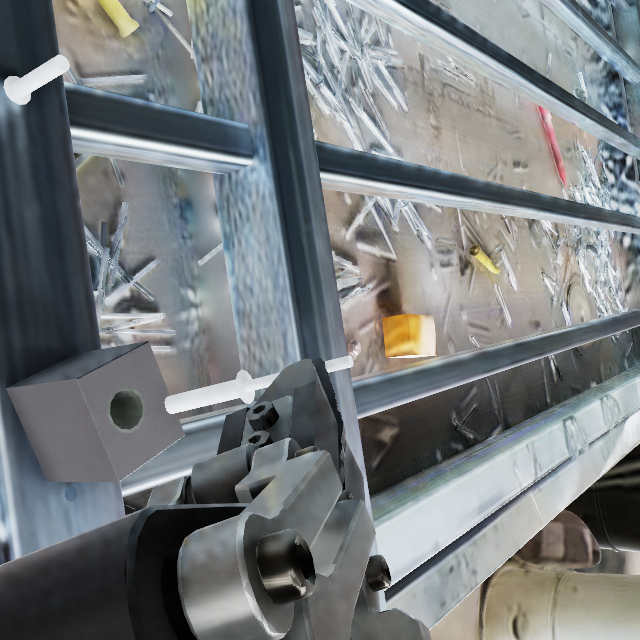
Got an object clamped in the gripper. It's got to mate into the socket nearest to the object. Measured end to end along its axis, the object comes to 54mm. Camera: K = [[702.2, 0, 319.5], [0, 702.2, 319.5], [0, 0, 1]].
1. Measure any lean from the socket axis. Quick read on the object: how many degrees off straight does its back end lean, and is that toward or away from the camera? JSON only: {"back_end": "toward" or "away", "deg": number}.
{"back_end": "away", "deg": 12}

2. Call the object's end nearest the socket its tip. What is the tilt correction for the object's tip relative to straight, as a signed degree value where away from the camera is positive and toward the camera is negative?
+12°

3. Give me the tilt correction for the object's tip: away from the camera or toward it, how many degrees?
Away from the camera, 12°

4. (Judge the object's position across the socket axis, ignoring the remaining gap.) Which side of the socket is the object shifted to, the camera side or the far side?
The far side, 4.2 mm.

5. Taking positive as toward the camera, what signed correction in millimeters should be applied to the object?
+4.2 mm

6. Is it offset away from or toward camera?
Away

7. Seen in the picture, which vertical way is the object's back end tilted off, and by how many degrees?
Up, 7°

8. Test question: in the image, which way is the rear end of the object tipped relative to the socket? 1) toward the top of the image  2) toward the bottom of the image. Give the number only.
1
